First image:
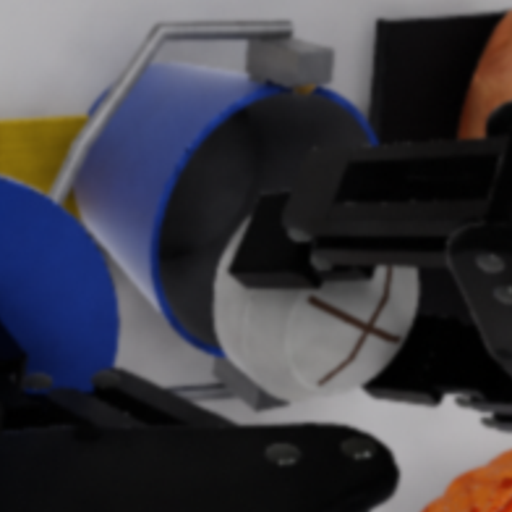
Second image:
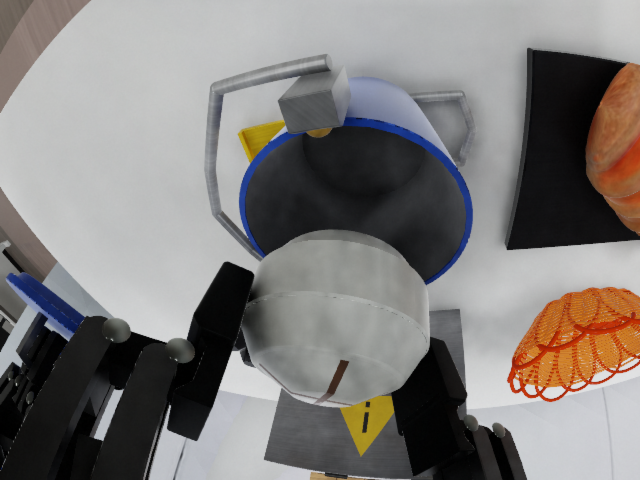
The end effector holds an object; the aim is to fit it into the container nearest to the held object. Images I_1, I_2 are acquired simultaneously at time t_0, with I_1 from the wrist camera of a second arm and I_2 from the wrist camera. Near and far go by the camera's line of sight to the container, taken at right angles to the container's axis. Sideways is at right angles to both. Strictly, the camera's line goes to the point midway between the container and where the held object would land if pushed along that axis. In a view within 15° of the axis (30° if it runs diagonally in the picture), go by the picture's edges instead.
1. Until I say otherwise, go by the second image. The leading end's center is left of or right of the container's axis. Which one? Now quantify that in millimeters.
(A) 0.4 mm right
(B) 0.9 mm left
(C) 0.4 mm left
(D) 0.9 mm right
B
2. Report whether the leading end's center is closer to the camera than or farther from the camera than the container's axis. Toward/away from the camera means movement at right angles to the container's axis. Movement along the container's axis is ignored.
farther
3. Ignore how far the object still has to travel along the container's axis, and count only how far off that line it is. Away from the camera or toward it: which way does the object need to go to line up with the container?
toward
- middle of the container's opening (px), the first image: (275, 225)
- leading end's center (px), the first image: (283, 270)
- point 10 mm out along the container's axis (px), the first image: (298, 238)
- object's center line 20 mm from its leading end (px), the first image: (331, 303)
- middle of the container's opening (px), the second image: (352, 231)
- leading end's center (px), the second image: (343, 276)
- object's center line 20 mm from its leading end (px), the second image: (332, 343)
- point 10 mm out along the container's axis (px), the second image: (348, 259)
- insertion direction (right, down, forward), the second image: [0.17, -0.70, 0.69]
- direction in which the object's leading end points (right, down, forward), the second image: [0.17, -0.72, 0.67]
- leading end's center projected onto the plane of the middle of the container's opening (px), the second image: (347, 250)
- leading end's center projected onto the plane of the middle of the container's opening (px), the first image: (261, 257)
